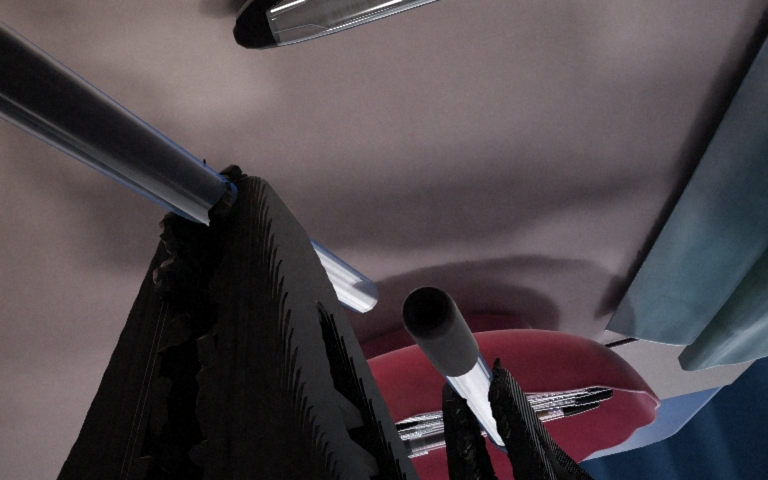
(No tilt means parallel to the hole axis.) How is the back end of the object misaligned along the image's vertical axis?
Tilted down
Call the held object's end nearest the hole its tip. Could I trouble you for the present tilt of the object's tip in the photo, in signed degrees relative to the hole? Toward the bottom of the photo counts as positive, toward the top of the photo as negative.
-11°
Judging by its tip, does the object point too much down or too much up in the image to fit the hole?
up
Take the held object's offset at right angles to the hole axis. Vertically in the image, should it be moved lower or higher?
Higher
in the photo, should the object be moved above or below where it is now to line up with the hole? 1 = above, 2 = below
1
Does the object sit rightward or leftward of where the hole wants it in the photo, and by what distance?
Leftward, 7.8 mm
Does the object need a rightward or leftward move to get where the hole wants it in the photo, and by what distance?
Rightward, 7.8 mm
